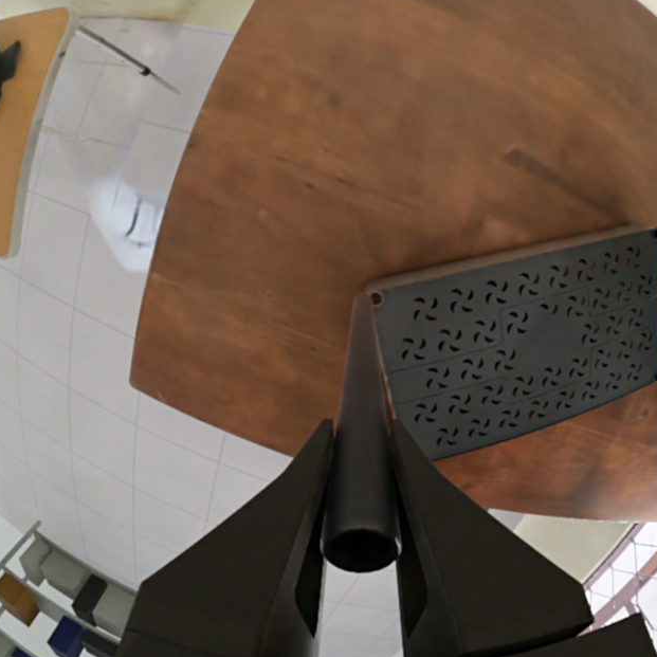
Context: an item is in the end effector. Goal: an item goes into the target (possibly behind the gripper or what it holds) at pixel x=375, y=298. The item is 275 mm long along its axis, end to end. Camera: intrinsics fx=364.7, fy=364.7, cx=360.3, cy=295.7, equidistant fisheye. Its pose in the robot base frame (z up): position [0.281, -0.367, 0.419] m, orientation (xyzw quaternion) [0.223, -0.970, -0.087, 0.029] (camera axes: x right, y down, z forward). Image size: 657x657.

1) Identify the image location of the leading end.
(362, 299)
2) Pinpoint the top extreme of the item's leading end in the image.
(362, 292)
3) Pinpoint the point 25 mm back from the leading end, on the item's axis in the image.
(362, 304)
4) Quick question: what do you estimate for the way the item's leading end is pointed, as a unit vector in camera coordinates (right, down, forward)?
[0.01, -0.17, 0.99]
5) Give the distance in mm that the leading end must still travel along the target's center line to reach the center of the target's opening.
Can't tell exactly when looking along the axis: roughly 18 to 56 mm. A look from the side would help.
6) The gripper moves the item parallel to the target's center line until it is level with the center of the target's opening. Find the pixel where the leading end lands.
(362, 292)
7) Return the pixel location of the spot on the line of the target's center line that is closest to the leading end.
(378, 306)
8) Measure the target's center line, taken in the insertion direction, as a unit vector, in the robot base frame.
[0.00, 0.00, -1.00]
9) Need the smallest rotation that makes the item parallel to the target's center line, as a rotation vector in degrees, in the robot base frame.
[0, -1, 0]
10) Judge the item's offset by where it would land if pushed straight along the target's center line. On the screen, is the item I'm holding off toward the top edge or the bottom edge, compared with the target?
top
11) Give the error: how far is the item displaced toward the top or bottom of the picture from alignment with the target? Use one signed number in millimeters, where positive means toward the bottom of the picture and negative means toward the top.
-6.7 mm
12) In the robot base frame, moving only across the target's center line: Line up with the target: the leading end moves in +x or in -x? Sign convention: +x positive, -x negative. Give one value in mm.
-15.4
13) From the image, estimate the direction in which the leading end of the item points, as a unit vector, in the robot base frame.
[-0.03, 0.00, -1.00]
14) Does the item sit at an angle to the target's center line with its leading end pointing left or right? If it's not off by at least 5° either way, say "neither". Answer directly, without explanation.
neither
